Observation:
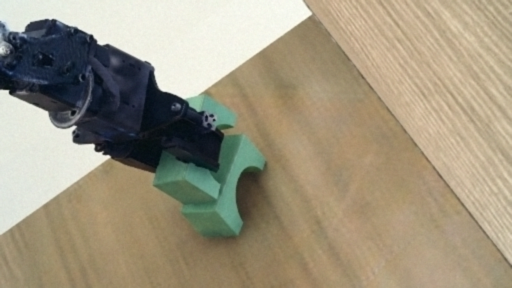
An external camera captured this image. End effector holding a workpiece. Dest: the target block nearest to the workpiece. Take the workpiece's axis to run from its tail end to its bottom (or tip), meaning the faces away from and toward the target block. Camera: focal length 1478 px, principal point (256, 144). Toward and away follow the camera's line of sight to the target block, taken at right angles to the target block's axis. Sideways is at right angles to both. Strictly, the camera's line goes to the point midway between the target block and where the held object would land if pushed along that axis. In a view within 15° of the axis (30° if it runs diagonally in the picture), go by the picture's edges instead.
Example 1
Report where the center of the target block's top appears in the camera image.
(211, 172)
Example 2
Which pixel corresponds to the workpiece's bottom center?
(211, 159)
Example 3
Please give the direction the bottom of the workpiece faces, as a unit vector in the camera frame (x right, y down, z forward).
[0.67, 0.43, 0.61]
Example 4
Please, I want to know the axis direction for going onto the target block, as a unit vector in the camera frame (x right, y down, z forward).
[0.48, 0.60, 0.64]
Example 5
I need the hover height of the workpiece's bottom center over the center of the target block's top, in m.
0.008 m
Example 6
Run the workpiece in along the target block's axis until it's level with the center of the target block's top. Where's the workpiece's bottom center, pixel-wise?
(217, 167)
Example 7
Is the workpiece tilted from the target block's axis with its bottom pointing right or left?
Right
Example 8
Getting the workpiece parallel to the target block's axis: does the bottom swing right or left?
Left
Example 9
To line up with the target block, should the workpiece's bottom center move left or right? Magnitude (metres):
Left, 0.005 m
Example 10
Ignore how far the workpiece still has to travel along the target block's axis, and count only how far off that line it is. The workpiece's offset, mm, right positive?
5 mm
